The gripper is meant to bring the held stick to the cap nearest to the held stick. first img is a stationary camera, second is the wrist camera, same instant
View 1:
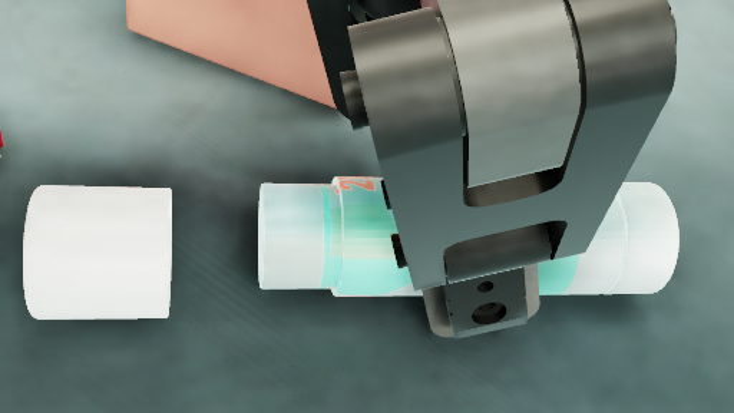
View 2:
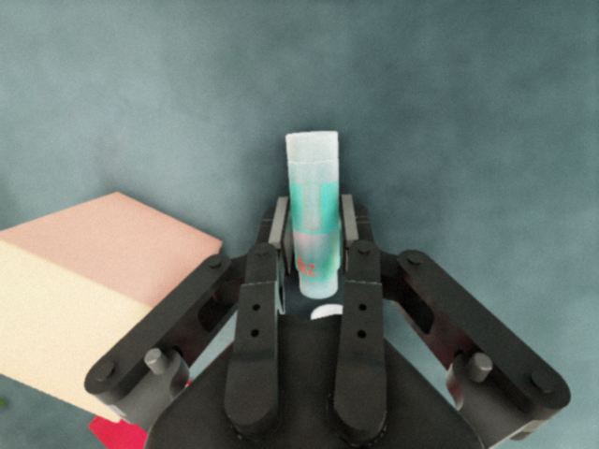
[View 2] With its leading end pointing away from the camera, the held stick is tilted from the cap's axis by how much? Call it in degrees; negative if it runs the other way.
1
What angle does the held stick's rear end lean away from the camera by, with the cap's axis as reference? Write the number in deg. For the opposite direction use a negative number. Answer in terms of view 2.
-1
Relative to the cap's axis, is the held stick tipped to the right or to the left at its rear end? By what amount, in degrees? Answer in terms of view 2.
right, 1 degree
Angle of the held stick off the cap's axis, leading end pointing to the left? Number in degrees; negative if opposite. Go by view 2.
1
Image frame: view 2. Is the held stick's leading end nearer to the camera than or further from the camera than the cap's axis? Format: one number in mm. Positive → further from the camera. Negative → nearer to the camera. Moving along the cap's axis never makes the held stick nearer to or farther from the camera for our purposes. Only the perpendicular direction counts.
2.1
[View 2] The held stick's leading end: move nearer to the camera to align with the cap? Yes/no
yes
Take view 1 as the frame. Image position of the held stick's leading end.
(260, 235)
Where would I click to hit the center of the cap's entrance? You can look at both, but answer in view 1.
(169, 252)
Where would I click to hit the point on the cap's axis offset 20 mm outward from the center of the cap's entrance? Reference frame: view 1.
(275, 253)
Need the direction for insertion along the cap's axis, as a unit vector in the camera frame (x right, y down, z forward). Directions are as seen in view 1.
[-0.98, -0.02, -0.21]
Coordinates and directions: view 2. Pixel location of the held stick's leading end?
(318, 288)
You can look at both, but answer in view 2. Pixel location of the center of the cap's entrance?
(331, 316)
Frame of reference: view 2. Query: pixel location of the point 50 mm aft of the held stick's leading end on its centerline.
(314, 204)
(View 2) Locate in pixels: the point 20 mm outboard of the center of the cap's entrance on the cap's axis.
(330, 286)
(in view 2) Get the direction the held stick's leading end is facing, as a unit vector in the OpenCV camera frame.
[0.06, 0.94, 0.35]
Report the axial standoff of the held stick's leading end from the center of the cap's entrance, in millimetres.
17.5 mm
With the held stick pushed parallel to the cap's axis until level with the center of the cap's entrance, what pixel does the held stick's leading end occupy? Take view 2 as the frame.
(320, 314)
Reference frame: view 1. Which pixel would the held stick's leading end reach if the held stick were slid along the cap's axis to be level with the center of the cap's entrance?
(170, 234)
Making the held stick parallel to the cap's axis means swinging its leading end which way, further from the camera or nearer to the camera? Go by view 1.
nearer
